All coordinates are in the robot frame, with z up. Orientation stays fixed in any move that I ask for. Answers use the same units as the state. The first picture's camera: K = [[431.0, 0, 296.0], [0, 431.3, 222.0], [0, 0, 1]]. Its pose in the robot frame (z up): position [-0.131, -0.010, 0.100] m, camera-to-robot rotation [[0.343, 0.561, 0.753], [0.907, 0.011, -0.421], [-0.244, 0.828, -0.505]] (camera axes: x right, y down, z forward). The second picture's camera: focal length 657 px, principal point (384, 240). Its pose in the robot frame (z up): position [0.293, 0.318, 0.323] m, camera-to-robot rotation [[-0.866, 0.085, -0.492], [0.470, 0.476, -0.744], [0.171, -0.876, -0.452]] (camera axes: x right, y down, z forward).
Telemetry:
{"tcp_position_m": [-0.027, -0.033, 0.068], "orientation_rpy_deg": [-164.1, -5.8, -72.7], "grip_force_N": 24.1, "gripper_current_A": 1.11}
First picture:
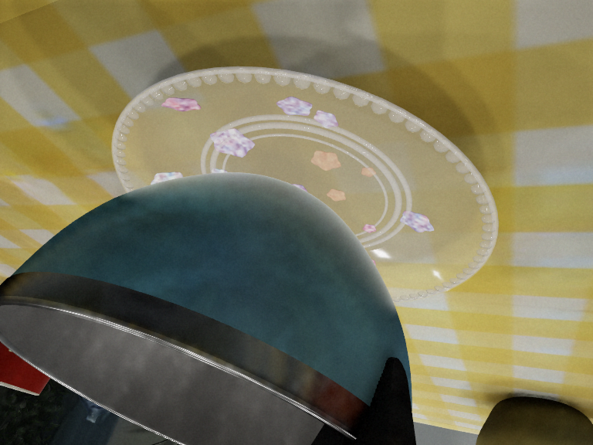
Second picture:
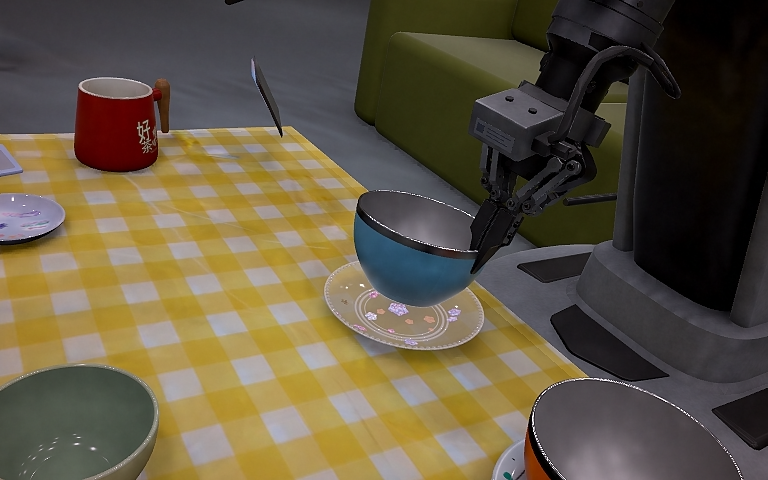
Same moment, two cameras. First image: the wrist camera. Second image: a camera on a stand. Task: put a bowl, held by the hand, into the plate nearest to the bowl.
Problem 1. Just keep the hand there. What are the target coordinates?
[-0.027, -0.033, 0.068]
